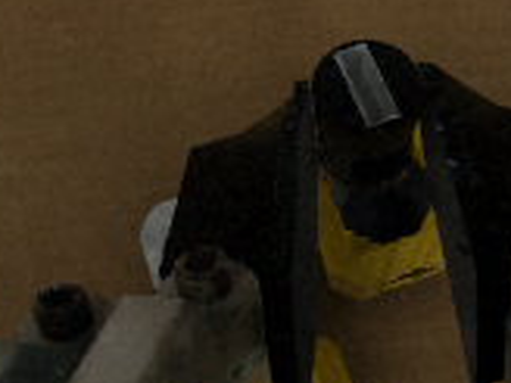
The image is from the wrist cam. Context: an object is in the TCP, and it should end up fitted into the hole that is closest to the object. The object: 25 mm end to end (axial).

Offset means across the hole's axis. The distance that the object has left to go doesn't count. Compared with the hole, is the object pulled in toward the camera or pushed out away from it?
Pushed out
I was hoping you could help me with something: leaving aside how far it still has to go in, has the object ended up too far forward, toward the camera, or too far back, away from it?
back
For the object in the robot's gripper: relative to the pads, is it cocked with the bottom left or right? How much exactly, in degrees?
Left, 2°
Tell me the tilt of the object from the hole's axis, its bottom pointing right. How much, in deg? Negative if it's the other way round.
1
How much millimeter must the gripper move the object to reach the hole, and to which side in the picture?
4.1 mm to the right
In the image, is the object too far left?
Yes
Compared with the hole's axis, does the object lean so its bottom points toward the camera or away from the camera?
Toward
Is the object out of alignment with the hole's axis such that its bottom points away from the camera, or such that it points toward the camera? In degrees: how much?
Toward, 9°
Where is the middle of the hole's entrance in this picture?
(383, 194)
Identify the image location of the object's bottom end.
(365, 156)
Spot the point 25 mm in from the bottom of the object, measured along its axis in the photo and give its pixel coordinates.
(366, 84)
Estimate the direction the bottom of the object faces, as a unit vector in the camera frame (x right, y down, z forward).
[0.06, 0.50, 0.86]
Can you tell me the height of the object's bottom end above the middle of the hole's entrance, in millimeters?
5.7 mm
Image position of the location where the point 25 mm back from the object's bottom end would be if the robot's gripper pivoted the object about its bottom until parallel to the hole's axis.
(368, 107)
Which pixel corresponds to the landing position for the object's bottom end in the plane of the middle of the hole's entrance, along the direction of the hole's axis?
(364, 166)
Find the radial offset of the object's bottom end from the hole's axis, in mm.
6.5 mm
